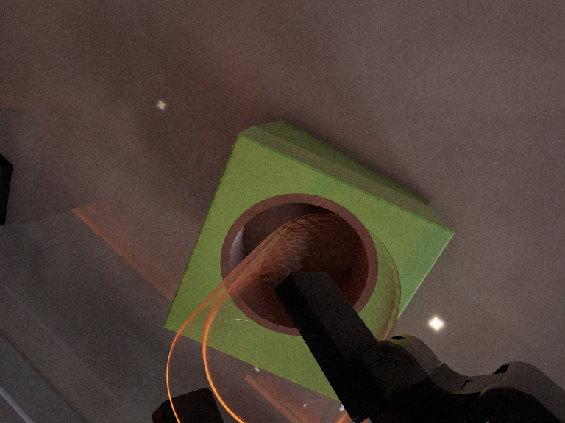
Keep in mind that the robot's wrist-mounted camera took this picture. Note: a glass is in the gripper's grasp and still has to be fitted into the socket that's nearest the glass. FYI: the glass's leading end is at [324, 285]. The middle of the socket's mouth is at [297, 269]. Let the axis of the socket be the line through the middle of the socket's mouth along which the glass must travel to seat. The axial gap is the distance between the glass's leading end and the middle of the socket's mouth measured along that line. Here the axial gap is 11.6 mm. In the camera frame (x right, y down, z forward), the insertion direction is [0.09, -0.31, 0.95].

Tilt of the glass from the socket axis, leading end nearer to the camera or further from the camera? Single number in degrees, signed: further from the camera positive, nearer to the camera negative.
7.4

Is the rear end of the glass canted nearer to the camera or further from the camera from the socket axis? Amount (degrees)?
nearer, 7.4 degrees

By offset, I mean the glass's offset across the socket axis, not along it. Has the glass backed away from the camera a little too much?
Yes

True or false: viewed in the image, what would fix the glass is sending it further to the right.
False

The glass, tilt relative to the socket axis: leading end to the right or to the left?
right

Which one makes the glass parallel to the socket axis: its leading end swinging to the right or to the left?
left
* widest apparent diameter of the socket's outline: 139 px
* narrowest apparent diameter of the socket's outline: 124 px
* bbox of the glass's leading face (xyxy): [256, 213, 400, 353]
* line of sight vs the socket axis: 27.4 degrees
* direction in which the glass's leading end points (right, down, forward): [0.33, -0.17, 0.93]
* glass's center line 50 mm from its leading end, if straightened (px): [326, 348]
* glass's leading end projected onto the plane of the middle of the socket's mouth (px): [323, 274]
